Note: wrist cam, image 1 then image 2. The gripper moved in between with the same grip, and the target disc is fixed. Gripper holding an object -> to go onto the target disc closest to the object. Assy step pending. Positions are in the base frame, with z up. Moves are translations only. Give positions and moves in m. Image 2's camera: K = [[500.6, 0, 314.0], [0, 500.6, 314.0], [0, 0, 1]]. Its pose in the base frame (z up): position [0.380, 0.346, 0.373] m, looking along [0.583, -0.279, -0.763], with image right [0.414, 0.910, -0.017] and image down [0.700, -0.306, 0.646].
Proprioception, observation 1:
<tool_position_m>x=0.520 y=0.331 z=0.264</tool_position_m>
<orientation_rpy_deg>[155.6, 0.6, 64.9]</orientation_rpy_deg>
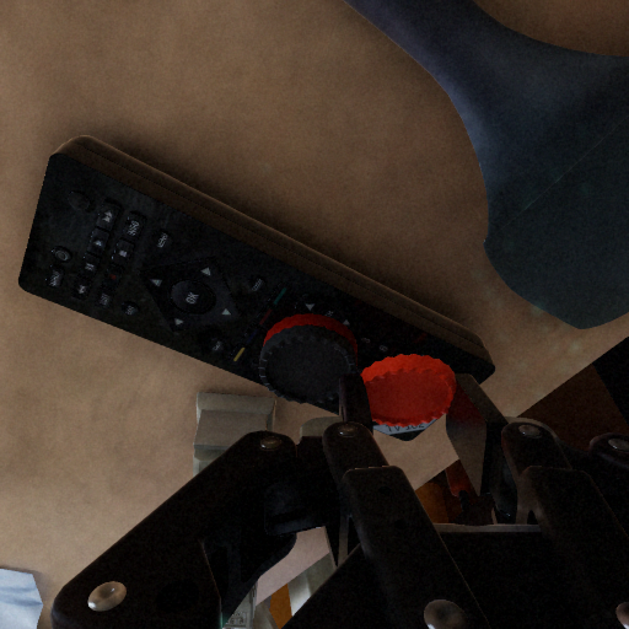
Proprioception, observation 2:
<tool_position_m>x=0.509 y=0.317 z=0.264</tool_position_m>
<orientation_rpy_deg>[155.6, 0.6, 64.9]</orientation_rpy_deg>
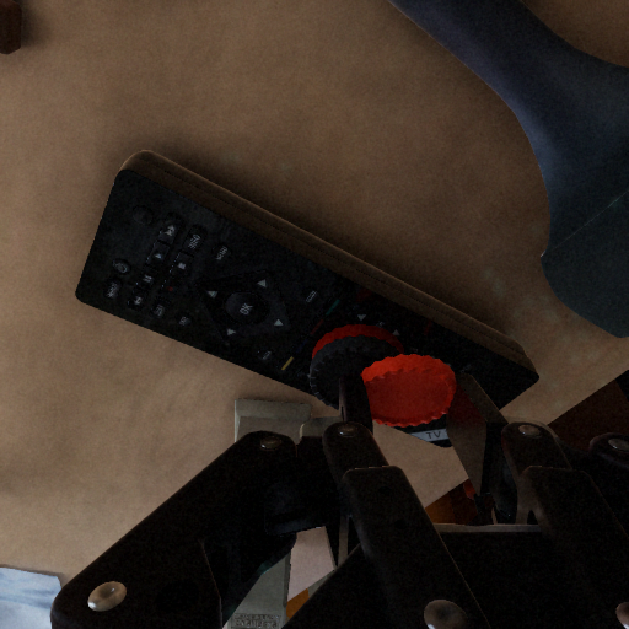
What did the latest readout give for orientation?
[155.6, 0.6, 64.9]
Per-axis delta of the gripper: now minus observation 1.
x=-0.011 y=-0.014 z=0.000
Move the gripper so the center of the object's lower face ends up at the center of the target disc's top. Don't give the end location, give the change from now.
x=-0.003 y=-0.015 z=-0.004
